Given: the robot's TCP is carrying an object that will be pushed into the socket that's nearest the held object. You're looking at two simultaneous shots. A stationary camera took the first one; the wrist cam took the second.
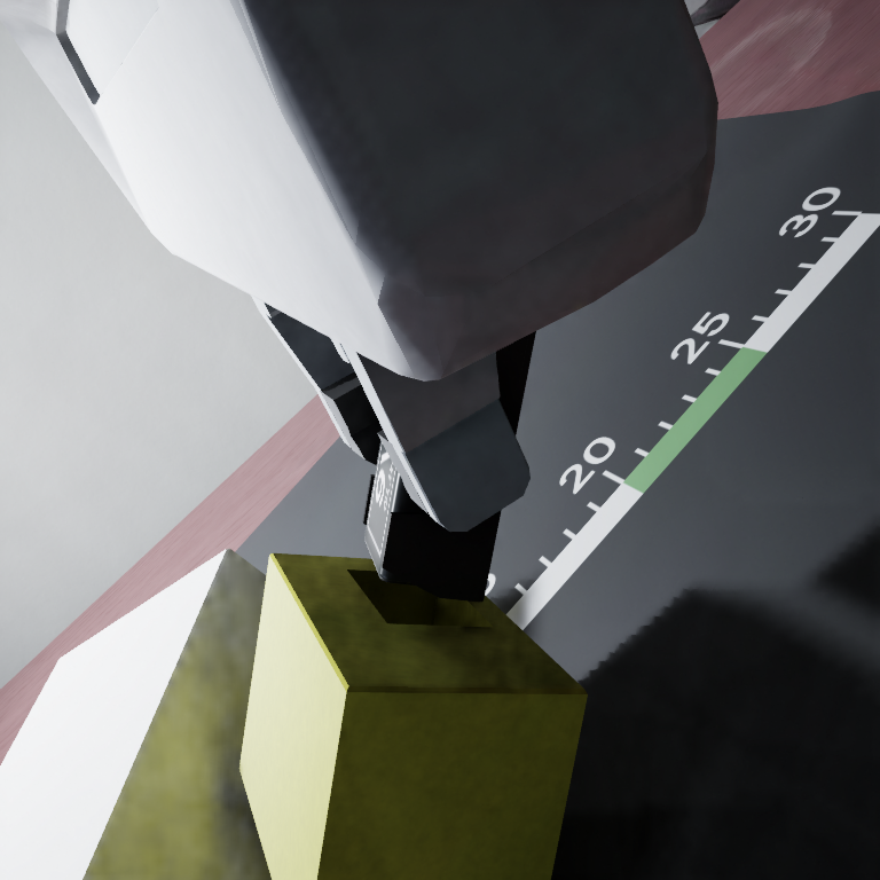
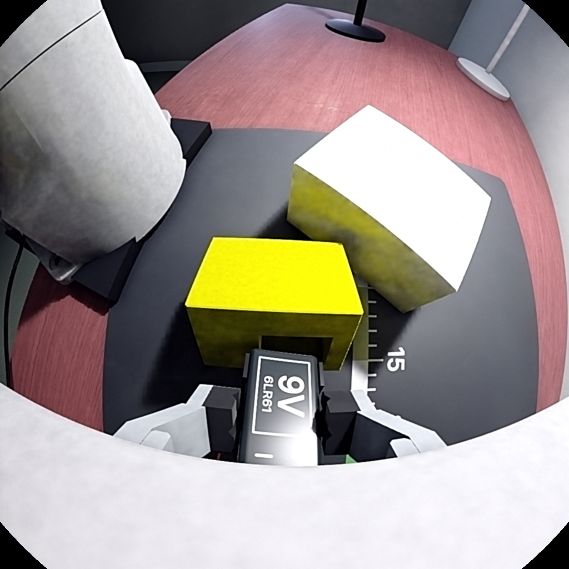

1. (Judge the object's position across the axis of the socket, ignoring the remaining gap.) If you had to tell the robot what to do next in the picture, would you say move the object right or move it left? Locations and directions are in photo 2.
I'd say move it right.

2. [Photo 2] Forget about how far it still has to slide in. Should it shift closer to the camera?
No

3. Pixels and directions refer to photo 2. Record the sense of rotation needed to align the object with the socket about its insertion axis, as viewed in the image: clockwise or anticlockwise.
anticlockwise
